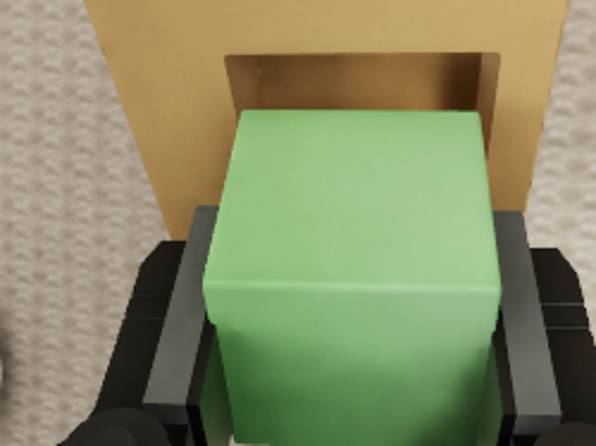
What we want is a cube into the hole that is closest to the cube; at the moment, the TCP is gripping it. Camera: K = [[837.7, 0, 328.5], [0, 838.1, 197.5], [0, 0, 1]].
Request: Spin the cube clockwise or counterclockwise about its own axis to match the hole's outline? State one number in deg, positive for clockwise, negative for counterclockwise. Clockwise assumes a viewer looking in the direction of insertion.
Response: -1.0
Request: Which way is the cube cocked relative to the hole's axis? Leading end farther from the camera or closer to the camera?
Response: farther
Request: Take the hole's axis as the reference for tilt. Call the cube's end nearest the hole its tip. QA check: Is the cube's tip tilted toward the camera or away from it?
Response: The tip is tilted 10.1° away from the camera.
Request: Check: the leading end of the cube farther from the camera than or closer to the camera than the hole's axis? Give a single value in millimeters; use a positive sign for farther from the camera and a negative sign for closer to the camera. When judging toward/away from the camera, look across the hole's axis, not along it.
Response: 4
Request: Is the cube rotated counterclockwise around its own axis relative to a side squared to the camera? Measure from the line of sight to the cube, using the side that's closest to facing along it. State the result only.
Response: yes
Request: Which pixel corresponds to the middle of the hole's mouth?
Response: x=364, y=145
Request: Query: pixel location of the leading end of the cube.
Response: x=360, y=196
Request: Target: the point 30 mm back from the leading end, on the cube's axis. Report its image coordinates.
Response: x=353, y=341
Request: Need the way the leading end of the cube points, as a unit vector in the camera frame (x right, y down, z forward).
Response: [0.06, -0.67, 0.74]
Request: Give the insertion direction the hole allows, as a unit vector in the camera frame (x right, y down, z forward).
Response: [0.05, -0.79, 0.61]
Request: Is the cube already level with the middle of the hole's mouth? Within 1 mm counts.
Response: no
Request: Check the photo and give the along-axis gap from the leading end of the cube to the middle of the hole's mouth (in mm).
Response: 8 mm
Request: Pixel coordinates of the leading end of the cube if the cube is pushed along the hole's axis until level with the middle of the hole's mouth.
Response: x=361, y=161
